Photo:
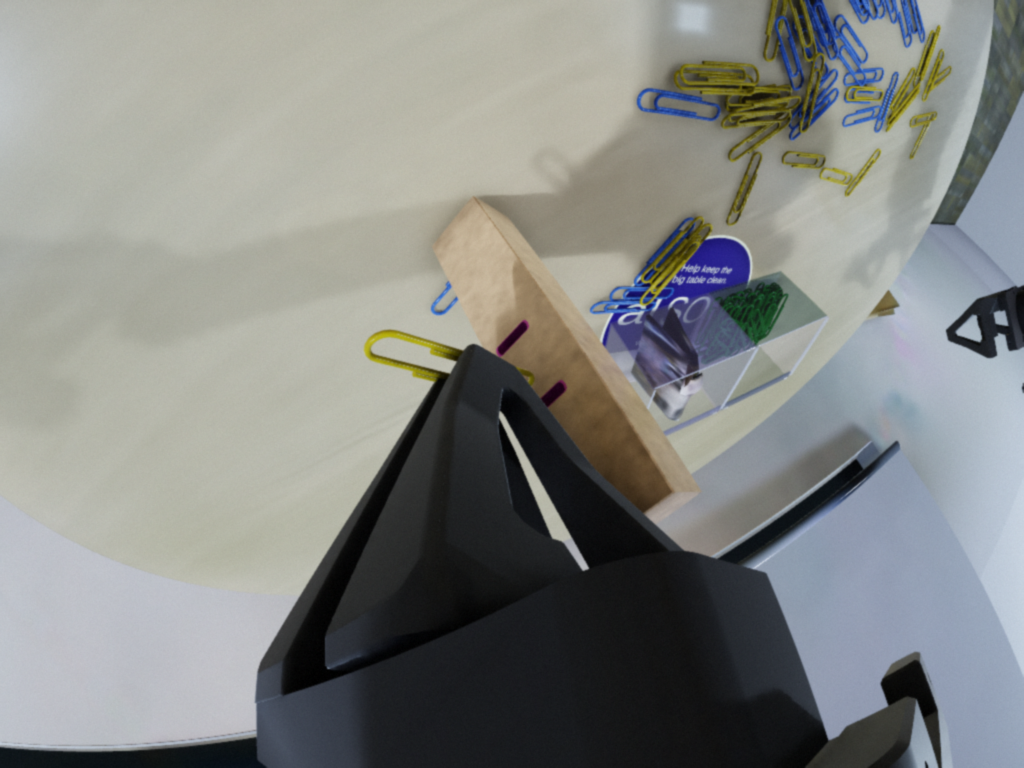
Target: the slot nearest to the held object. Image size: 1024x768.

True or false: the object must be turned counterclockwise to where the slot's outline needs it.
True
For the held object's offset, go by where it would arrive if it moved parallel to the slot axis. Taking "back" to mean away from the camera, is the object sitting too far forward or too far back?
too far back
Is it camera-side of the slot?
No.
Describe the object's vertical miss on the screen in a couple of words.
Too far up
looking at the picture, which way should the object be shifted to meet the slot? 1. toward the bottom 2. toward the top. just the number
1
